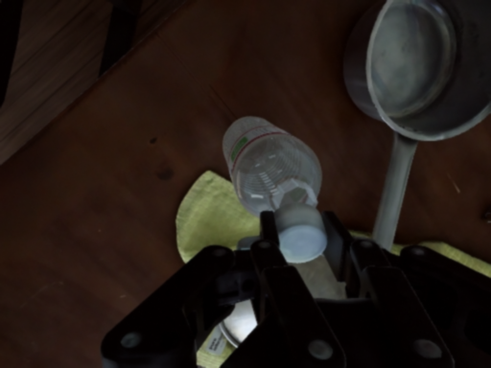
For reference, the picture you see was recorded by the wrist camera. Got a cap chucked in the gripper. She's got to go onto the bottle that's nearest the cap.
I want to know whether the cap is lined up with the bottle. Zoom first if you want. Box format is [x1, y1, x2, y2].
[230, 170, 330, 270]
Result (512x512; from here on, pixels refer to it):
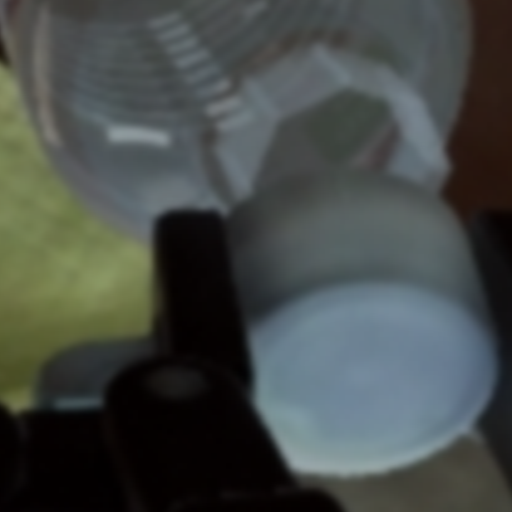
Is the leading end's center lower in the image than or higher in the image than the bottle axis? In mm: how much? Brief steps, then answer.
Leading end at [332, 273], bottle at [346, 177]
Gap along the axis ≈ 8.2 mm
Pushed straight on, it lands at [311, 242]
Its miss has a component of 63.0 px down in the image
Scale that way ≈ 8.04 px/mm
Offset = 63.0 / 8.04 = 7.8 mm
Answer: 7.8 mm lower
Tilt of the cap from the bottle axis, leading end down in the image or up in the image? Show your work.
Leading end at [332, 273]
10 mm back along its center line: [346, 336]
If it were straight, that would be at [359, 314]
The difference has a component of 23.1 px down in the image
At about 8.58 px/mm, that's 23.1 / 8.58 = 2.7 mm
Its back end leans asin(2.7 / 10) = 16° that way, so its leading end points up in the image
Answer: up
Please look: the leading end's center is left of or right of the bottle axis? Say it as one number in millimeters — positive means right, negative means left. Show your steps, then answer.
Leading end at [332, 273], bottle at [346, 177]
Gap along the axis ≈ 8.2 mm
Pushed straight on, it lands at [311, 242]
Its miss has a component of 31.4 px left
Scale that way ≈ 8.55 px/mm
Offset = 31.4 / 8.55 = 3.7 mm
Answer: -3.7
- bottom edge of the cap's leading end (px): [319, 371]
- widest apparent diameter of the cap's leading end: 275 px
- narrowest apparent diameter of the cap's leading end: 202 px
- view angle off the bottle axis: 28°
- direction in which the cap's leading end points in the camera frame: [-0.02, -0.56, 0.83]
